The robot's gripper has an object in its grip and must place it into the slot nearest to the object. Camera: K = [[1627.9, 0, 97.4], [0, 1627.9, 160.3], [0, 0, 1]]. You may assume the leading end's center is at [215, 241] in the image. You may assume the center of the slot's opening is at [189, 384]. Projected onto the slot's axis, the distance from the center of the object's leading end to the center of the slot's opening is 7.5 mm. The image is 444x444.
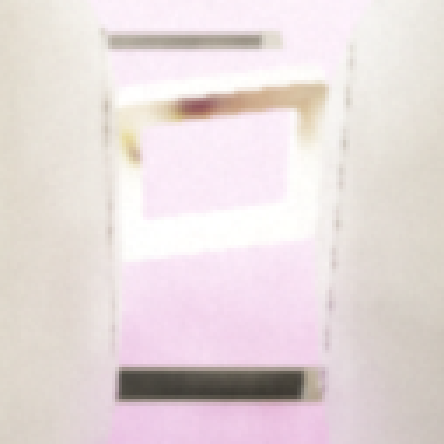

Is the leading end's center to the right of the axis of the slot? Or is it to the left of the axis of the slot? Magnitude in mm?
Right, 1.6 mm
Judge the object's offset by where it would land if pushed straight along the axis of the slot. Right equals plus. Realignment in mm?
-1.6 mm
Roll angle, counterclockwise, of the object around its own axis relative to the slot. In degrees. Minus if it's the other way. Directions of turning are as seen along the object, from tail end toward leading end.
11
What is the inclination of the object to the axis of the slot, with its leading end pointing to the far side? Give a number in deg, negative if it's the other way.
12
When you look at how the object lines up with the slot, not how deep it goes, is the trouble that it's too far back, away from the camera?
Yes
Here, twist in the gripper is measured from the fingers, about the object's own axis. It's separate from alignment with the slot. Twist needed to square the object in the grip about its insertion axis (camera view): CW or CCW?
CW
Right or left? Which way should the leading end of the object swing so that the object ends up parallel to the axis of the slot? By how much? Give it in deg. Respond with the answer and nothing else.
Right, 1 degree
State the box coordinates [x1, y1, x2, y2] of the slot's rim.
[72, 369, 307, 398]
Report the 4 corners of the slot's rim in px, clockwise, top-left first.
[74, 369], [303, 370], [307, 398], [72, 398]
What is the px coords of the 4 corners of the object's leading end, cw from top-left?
[110, 246], [313, 219], [319, 236], [114, 263]
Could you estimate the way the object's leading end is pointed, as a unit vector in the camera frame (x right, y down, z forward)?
[0.03, 0.74, 0.67]
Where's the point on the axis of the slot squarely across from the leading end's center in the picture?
[189, 289]
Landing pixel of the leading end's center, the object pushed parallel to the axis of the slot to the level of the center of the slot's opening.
[213, 333]
